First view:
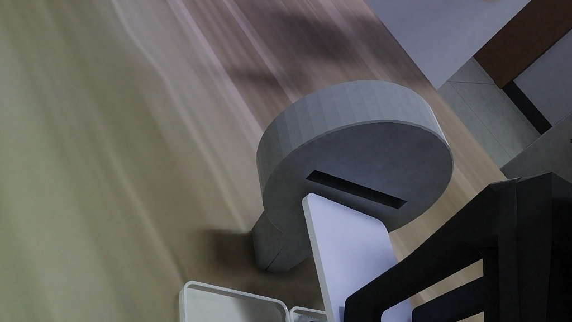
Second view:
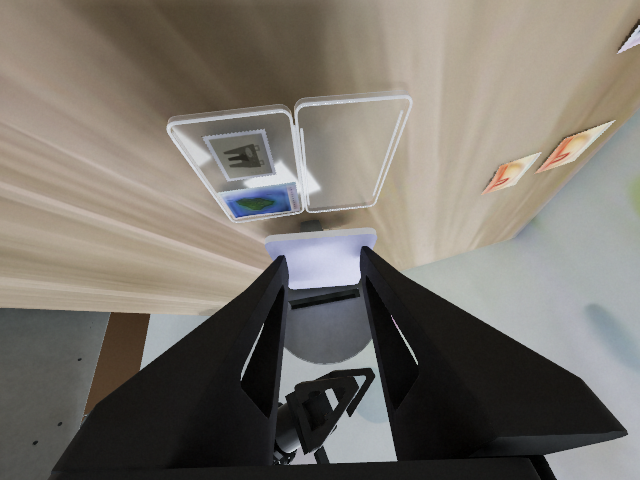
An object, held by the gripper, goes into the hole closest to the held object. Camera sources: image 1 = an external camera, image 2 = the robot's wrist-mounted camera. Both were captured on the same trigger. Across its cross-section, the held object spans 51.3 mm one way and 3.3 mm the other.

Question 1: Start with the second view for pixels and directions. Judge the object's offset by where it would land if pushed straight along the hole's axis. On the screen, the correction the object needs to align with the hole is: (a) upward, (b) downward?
(b) downward
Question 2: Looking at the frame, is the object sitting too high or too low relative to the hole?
Too high
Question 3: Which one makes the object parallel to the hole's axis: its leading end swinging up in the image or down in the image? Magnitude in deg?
1° up
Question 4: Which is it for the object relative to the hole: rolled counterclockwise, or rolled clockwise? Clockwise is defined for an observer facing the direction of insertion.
Clockwise
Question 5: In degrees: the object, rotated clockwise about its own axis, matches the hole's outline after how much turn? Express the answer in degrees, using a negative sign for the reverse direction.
-6
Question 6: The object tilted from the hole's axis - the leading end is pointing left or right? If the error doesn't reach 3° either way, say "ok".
ok
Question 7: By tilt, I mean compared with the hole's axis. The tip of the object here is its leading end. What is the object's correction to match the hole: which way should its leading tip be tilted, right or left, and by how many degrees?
Left, 2 degrees
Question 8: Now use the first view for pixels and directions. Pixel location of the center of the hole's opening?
(359, 190)
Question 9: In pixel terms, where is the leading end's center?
(344, 208)
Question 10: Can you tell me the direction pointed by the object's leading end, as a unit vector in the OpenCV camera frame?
[-0.16, -0.77, 0.62]
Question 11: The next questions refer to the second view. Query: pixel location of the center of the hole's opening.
(324, 299)
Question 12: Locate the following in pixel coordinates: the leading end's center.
(323, 284)
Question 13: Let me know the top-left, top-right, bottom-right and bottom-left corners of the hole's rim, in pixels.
(287, 301), (358, 288), (360, 296), (288, 310)
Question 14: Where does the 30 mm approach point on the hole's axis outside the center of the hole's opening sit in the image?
(324, 289)
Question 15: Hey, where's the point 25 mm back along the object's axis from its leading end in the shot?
(323, 273)
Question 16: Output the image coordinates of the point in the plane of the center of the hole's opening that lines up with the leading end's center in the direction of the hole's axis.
(323, 286)
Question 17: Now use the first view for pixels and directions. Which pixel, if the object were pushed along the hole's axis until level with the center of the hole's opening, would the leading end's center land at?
(342, 202)
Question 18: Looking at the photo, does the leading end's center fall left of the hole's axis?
Yes
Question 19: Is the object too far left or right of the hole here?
left
